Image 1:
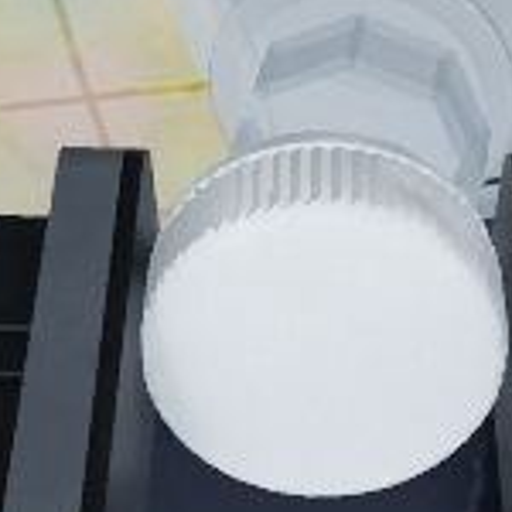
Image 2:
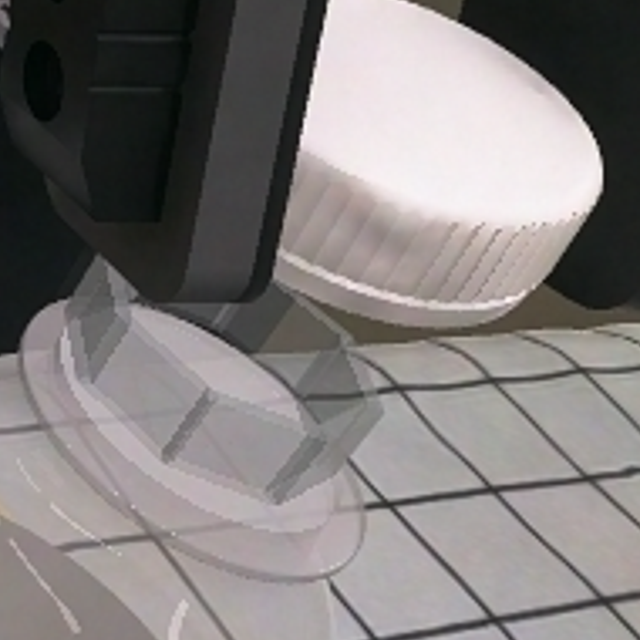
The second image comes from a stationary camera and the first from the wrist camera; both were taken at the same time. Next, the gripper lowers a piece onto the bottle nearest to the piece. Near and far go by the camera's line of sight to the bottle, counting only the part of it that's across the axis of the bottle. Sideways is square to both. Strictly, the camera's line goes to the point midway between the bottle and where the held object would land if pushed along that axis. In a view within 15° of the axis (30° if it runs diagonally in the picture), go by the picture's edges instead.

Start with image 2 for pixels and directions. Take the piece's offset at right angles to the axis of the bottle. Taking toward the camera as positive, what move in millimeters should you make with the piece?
1 mm
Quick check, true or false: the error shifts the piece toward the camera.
False
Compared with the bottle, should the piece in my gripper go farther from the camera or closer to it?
It should go closer to the camera.
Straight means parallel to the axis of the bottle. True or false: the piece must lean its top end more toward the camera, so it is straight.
False
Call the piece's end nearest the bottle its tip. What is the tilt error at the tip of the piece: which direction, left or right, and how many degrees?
Right, 2.9°
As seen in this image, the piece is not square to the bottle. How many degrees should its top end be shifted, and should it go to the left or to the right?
2.9 degrees, to the right
